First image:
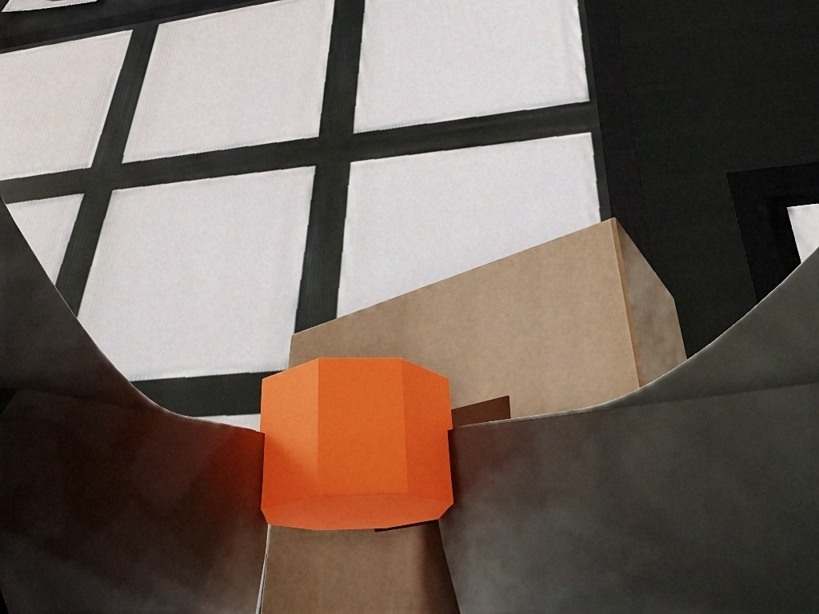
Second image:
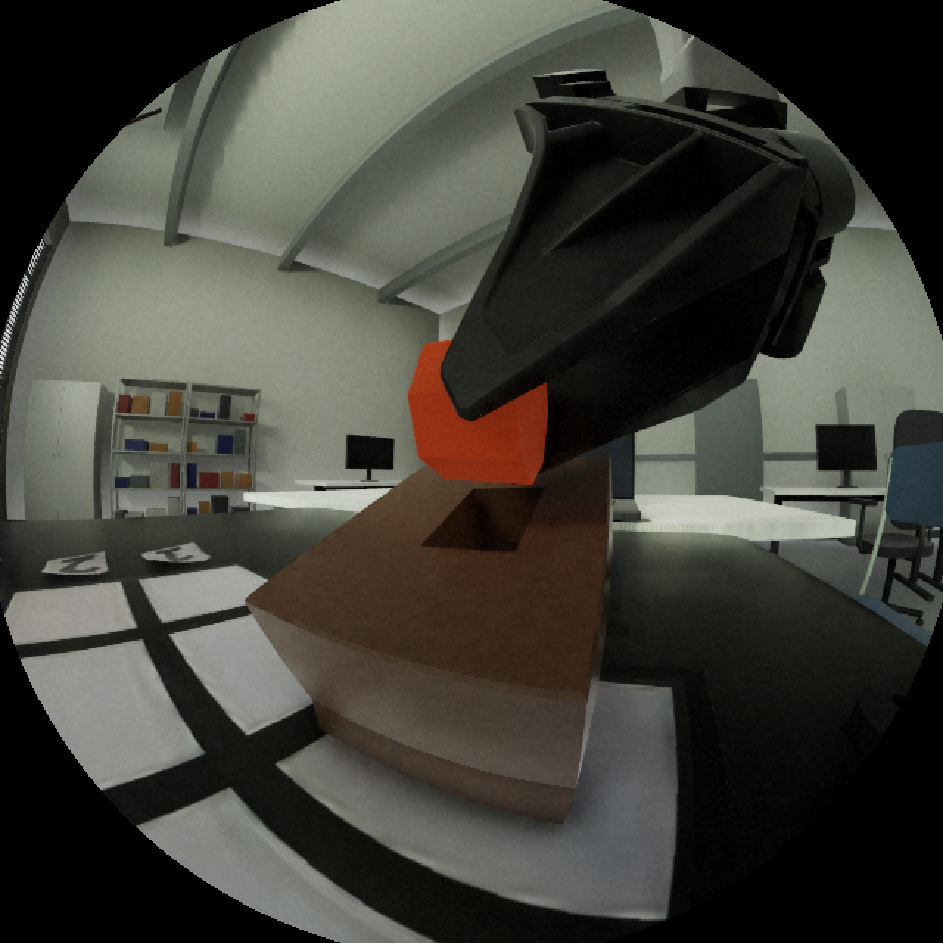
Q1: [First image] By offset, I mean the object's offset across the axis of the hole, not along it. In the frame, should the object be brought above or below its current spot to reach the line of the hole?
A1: Above
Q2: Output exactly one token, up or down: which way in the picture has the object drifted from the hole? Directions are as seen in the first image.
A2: down
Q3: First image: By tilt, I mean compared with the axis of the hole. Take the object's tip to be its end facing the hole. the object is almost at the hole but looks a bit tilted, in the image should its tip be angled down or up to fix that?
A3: its tip should be angled down.
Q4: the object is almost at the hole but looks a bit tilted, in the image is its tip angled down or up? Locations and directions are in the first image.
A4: its tip is angled up.
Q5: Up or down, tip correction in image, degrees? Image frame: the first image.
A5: Down 6.2°
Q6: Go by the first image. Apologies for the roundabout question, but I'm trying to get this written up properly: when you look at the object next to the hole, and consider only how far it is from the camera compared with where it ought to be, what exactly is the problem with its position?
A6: It's too close to the camera
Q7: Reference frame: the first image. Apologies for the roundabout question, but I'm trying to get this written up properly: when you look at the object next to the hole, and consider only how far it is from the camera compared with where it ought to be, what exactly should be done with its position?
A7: Move it farther from the camera
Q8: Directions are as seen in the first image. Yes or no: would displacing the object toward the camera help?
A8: No
